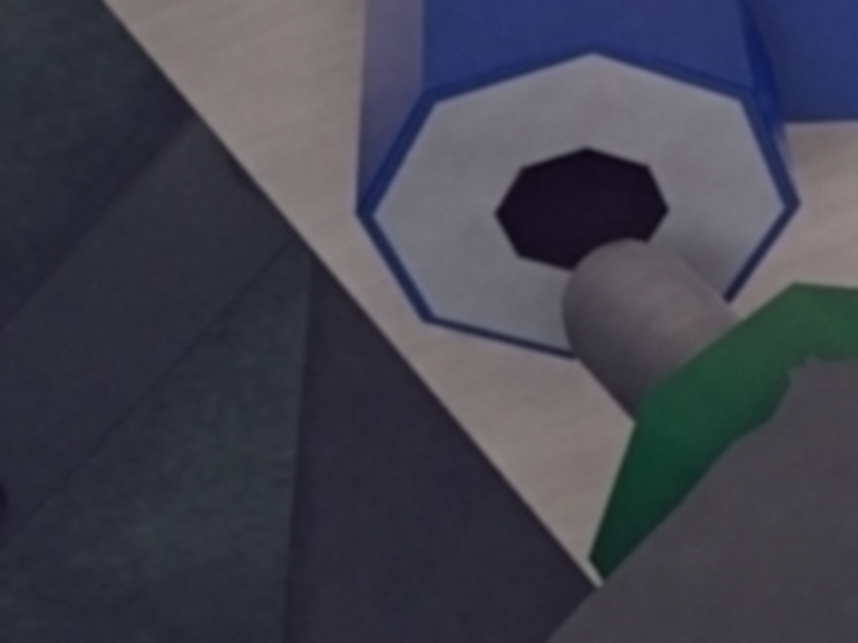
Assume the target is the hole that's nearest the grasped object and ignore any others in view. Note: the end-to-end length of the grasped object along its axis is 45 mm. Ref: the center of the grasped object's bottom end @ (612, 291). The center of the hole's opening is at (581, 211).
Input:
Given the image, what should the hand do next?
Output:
Swing the grasped object's rear end 24 degrees left and 13 degrees away from the camera, pivoting on its leading end. Shift the grasped object 2 mm left and 1 mm away from the camera. Then slide it straight in.
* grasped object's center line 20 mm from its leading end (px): (734, 417)
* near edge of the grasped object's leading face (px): (602, 239)
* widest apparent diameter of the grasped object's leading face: 129 px
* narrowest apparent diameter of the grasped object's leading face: 96 px
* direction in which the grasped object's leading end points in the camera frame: [-0.52, -0.33, 0.79]
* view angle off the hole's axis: 44 degrees
